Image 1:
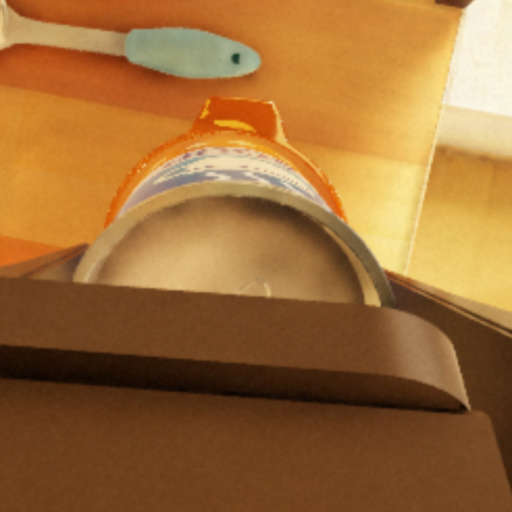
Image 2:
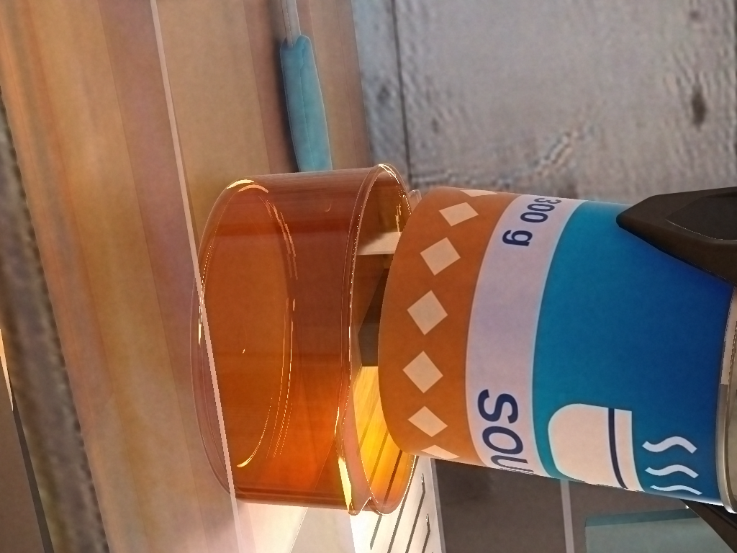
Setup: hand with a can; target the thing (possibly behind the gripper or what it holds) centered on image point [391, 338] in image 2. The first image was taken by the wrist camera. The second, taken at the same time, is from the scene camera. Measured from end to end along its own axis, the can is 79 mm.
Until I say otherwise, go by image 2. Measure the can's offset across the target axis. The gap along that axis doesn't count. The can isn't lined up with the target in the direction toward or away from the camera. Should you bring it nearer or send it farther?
Nearer
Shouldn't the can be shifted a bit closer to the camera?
Yes
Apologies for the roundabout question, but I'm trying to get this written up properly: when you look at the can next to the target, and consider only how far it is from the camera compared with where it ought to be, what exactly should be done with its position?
Move it closer to the camera
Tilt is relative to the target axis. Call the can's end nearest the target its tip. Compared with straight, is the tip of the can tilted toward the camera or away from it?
The tip is tilted 9° away from the camera.
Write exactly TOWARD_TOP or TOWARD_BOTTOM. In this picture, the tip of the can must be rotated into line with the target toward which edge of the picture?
TOWARD_BOTTOM
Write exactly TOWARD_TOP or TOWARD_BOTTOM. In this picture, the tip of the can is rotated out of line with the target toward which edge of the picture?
TOWARD_TOP
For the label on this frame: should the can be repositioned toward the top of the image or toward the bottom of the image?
Bottom
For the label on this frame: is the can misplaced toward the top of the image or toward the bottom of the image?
Top
